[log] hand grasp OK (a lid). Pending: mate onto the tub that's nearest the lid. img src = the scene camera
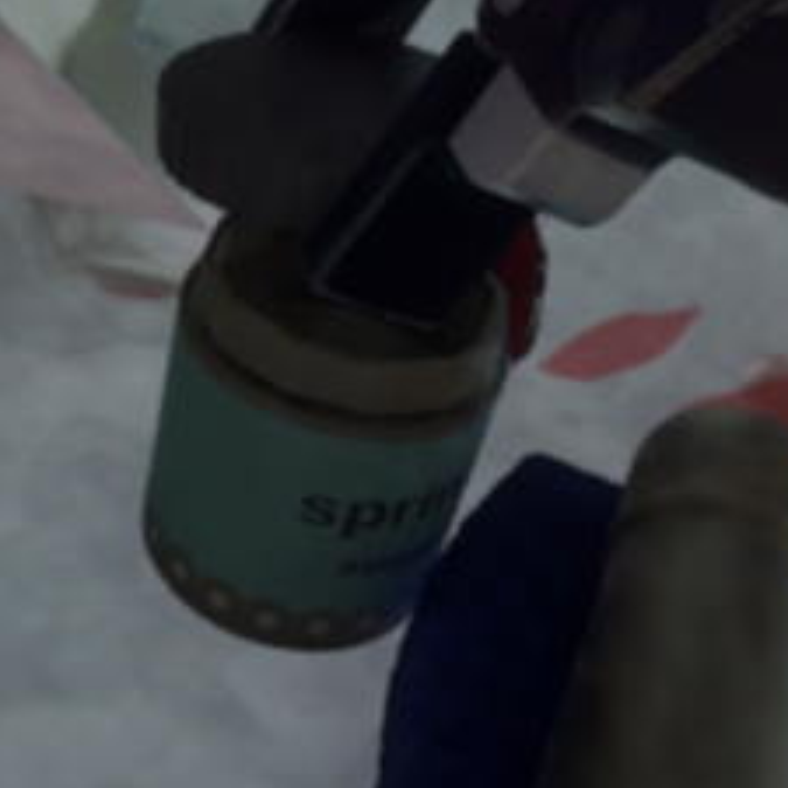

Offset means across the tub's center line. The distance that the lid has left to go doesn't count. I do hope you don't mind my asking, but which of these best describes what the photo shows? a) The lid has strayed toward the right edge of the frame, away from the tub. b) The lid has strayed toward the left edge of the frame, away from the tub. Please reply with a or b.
b

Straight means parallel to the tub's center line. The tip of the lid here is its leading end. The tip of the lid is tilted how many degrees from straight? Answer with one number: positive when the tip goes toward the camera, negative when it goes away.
-3°

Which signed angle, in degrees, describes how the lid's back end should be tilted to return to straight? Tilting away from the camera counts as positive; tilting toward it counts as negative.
+3°

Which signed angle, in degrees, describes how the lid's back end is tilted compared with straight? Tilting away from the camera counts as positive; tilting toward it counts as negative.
-3°

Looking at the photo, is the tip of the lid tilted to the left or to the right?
To the right.

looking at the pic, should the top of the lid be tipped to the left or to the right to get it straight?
right

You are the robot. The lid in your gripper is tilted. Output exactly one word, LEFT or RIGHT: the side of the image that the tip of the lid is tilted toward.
RIGHT

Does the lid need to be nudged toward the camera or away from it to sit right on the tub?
Toward it

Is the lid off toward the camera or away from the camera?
away from the camera
